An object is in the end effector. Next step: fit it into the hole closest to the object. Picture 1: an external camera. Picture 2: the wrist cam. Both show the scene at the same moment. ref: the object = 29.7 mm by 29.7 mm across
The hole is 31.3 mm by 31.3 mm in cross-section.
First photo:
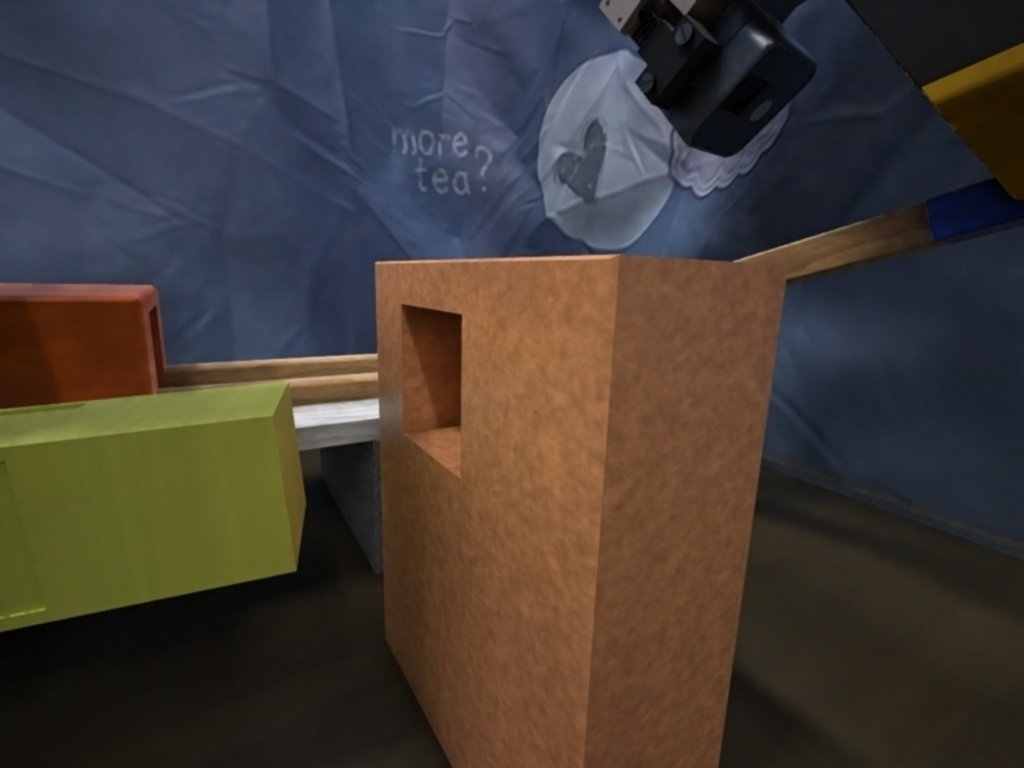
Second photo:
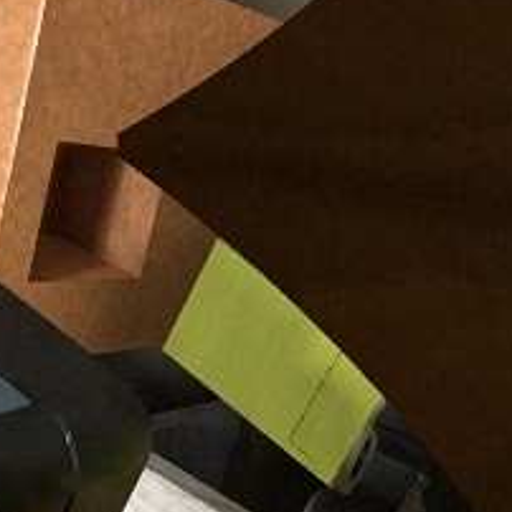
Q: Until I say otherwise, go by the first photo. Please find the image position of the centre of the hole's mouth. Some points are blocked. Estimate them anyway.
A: [428, 383]
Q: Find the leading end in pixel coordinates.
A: [292, 466]
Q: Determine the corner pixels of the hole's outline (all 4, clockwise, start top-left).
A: [401, 303], [461, 314], [460, 479], [403, 434]
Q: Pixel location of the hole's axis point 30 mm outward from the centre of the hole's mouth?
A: [271, 397]
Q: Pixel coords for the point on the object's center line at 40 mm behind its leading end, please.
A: [52, 501]
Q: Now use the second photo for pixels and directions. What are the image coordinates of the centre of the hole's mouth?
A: [102, 215]
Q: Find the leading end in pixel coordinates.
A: [230, 289]
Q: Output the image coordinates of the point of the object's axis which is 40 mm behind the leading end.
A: [359, 390]
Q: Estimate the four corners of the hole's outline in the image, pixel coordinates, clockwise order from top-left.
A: [58, 140], [170, 155], [139, 277], [27, 282]
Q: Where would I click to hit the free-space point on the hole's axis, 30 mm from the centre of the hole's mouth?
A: [202, 263]
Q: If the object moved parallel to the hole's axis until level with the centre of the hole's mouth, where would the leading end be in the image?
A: [149, 250]
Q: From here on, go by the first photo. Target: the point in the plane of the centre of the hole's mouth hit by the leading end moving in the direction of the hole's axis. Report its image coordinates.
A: [414, 447]
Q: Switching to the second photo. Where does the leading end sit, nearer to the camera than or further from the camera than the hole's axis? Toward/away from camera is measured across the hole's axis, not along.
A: further
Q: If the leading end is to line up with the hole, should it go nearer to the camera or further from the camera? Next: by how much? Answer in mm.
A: nearer, 18 mm
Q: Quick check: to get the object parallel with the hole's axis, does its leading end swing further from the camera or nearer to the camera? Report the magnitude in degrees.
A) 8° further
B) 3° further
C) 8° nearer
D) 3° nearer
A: A
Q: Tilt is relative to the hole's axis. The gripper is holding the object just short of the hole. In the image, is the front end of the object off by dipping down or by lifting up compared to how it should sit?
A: up
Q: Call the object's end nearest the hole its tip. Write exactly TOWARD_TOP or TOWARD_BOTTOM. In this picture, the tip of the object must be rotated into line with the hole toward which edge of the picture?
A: TOWARD_BOTTOM
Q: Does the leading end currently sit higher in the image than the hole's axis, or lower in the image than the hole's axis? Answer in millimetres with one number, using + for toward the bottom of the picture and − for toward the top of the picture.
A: +2
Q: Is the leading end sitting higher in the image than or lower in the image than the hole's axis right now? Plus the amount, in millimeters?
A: lower, 2 mm
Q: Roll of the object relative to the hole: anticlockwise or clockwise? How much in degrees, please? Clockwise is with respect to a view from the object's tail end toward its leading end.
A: anticlockwise, 1°
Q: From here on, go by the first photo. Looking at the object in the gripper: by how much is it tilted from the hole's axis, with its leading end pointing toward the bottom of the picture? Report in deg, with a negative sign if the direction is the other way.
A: 0
